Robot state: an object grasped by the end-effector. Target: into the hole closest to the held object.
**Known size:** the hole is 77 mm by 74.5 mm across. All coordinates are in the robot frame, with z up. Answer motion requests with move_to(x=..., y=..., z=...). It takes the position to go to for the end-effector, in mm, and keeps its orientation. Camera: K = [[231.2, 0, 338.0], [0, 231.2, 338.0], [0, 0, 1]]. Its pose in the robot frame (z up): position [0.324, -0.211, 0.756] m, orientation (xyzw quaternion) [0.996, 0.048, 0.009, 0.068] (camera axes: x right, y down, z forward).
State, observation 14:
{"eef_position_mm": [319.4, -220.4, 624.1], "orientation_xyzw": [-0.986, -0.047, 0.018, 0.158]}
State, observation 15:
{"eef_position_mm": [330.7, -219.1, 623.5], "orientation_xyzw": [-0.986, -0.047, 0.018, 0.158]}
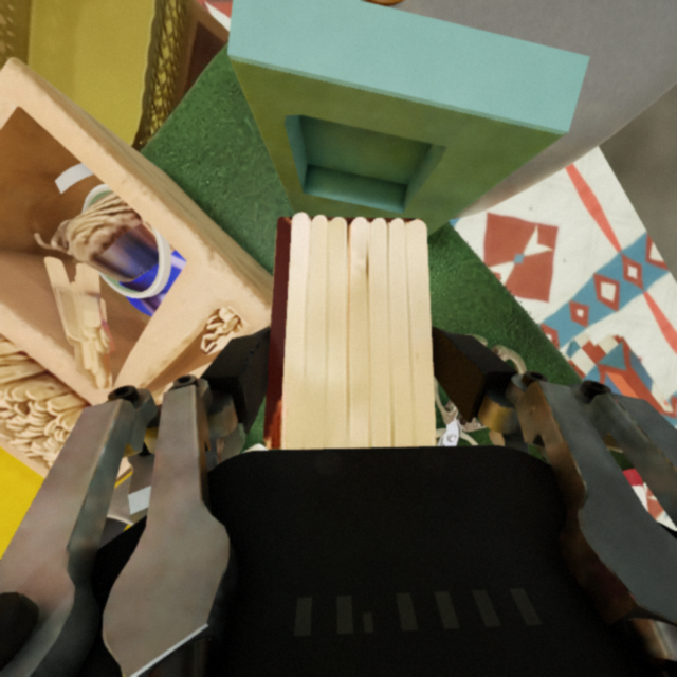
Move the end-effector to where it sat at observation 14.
move_to(x=319.4, y=-220.4, z=624.1)
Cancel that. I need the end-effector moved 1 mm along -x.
move_to(x=329.7, y=-219.1, z=623.5)
